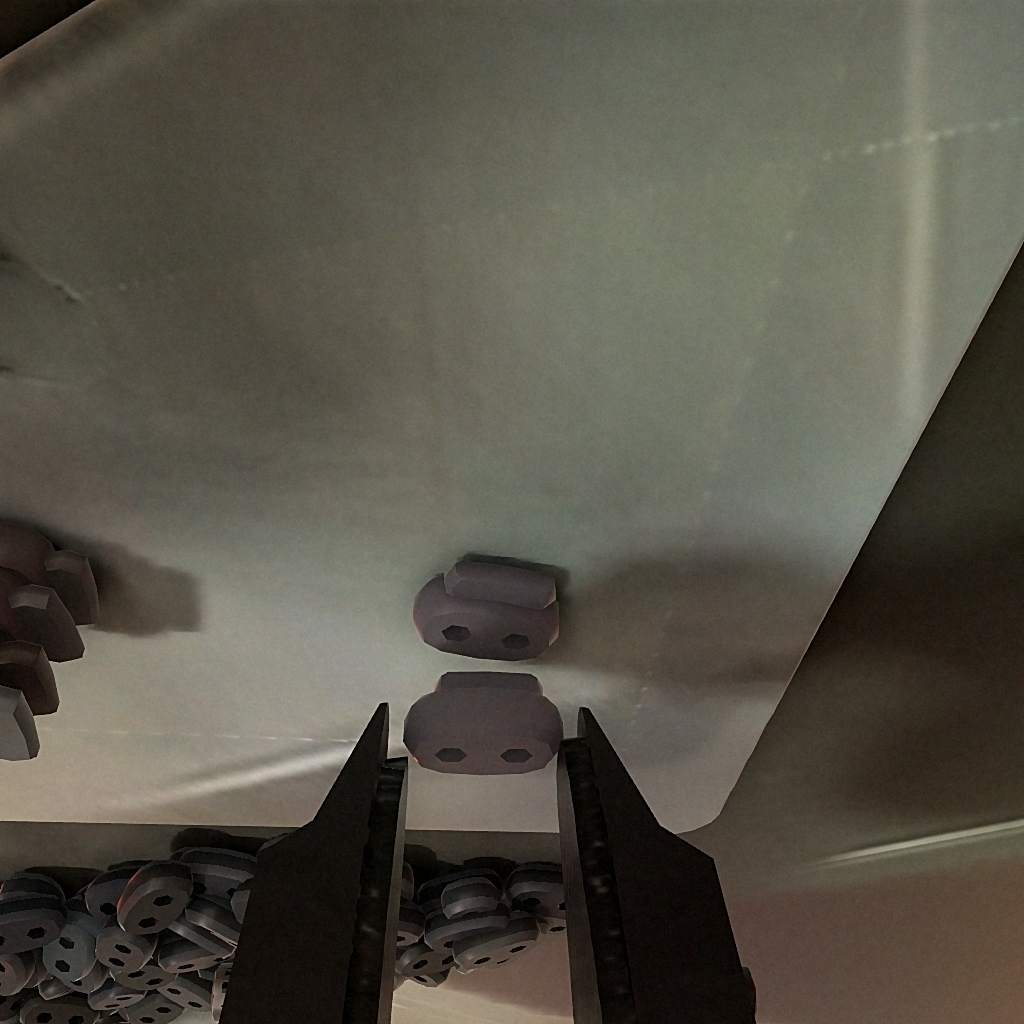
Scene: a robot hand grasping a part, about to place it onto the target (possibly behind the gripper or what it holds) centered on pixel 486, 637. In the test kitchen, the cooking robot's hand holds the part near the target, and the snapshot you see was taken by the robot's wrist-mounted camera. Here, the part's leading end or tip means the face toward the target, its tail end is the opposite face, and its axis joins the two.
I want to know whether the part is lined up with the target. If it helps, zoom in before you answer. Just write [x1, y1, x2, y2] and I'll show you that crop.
[330, 570, 600, 840]
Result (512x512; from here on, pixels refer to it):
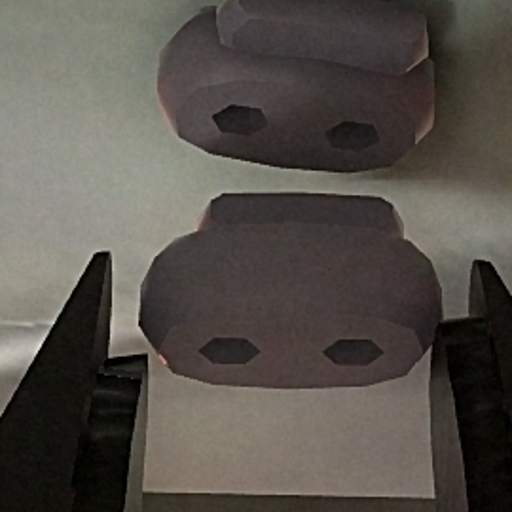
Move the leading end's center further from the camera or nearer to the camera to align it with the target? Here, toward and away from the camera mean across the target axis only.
Nearer
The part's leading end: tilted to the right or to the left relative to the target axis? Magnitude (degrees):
1° left
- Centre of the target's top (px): [296, 127]
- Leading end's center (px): [291, 263]
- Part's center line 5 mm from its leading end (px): [291, 324]
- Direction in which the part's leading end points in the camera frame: [-0.01, -0.76, 0.65]
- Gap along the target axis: 10.8 mm
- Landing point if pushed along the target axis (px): [293, 141]
